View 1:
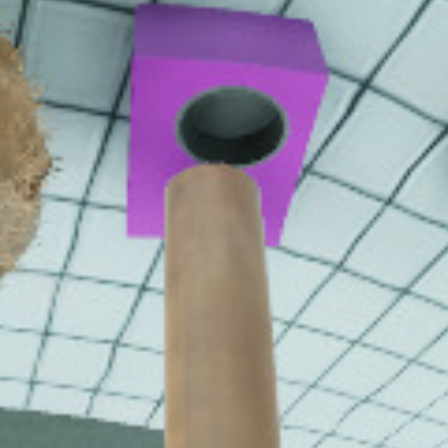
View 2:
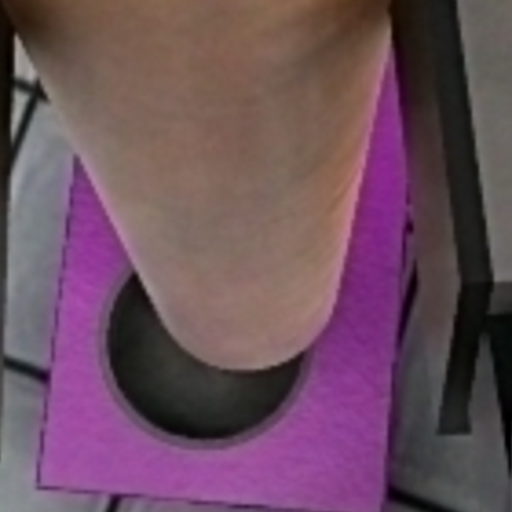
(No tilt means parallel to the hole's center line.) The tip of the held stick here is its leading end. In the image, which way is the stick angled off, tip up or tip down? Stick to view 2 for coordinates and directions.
Tip down
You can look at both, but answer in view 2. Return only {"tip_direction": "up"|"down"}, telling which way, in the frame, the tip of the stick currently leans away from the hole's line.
{"tip_direction": "down"}
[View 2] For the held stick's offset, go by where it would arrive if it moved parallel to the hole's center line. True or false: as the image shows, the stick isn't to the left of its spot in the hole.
True
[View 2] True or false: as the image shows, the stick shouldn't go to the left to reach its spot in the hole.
False
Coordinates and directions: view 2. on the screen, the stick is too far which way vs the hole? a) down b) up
b
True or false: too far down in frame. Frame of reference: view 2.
False
